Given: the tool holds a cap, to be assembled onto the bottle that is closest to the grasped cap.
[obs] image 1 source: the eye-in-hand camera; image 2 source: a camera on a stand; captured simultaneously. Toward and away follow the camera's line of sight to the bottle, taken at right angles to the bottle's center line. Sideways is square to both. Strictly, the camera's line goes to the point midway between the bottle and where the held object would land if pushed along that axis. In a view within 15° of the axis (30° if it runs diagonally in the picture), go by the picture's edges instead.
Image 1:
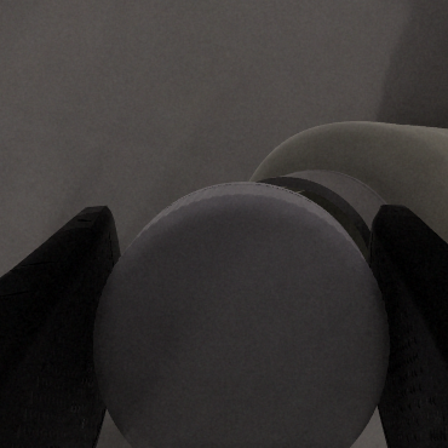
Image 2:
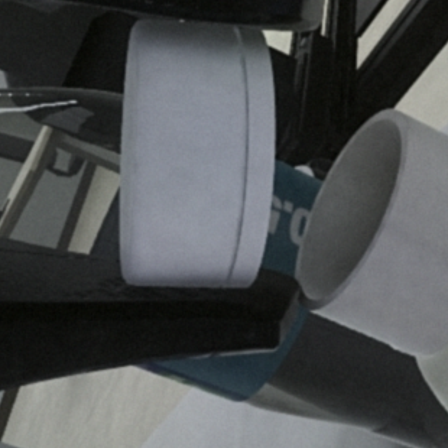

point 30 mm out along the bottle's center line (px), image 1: (208, 313)
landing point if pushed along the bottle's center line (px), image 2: (344, 201)
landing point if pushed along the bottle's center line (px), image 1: (283, 291)
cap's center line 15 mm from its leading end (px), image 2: (144, 152)
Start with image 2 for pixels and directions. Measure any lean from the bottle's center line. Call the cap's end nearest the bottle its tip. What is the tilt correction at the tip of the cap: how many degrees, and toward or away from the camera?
2° away from the camera
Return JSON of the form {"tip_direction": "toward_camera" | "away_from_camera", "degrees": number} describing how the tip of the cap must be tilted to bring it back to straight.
{"tip_direction": "away_from_camera", "degrees": 2}
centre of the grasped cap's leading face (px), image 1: (244, 312)
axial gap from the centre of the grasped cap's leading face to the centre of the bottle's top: 17 mm
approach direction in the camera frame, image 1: [0.38, 0.04, 0.93]
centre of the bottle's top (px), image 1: (286, 275)
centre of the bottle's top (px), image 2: (347, 207)
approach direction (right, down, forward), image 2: [0.85, 0.40, 0.34]
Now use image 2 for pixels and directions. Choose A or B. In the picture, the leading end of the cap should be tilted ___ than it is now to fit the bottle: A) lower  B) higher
A
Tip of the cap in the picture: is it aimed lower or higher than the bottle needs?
higher
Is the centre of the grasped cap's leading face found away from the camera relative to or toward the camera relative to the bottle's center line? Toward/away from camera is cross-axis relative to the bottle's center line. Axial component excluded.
away
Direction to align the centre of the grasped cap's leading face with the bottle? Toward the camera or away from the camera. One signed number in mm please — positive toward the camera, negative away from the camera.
+3
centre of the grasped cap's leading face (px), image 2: (247, 157)
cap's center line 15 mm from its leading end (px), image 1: (241, 341)
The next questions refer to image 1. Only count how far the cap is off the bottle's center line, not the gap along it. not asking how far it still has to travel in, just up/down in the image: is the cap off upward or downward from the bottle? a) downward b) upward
a
